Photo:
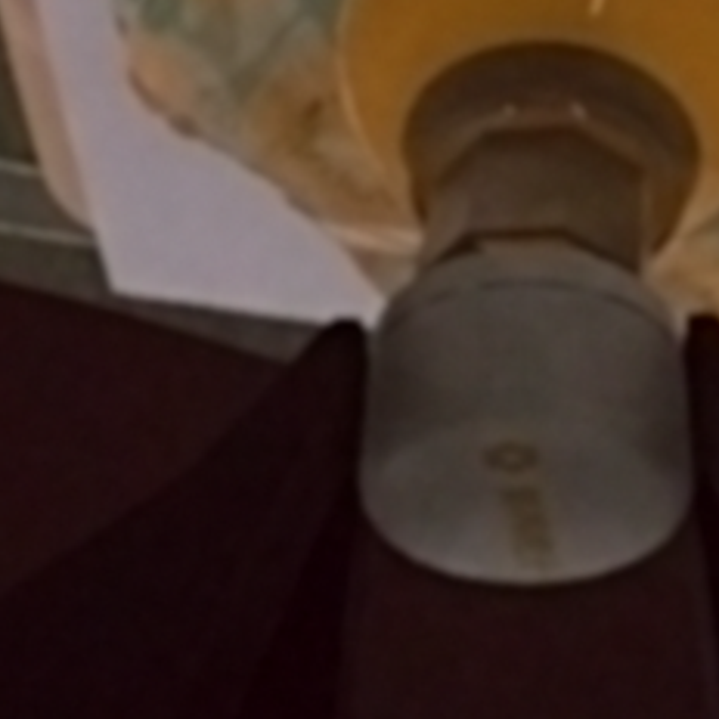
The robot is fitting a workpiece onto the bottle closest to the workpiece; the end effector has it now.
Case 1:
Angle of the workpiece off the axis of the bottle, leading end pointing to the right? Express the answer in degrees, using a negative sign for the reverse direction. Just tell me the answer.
-5.3
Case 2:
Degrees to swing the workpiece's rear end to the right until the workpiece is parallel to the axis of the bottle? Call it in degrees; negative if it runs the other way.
-5.3
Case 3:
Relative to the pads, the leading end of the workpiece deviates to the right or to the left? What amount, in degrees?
0.7° right
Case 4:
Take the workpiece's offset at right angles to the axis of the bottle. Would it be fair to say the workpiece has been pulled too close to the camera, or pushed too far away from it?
pulled
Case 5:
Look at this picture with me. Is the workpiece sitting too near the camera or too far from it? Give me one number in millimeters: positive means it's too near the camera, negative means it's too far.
+2 mm
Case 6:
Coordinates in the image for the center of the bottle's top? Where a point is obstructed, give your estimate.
[531, 308]
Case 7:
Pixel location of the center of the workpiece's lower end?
[527, 351]
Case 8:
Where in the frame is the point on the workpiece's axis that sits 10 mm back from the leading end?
[526, 432]
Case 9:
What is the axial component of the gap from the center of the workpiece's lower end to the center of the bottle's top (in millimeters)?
7
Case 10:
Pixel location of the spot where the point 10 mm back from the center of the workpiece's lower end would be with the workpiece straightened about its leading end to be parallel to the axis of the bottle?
[516, 430]
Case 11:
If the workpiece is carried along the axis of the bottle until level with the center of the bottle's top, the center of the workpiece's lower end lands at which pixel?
[533, 298]
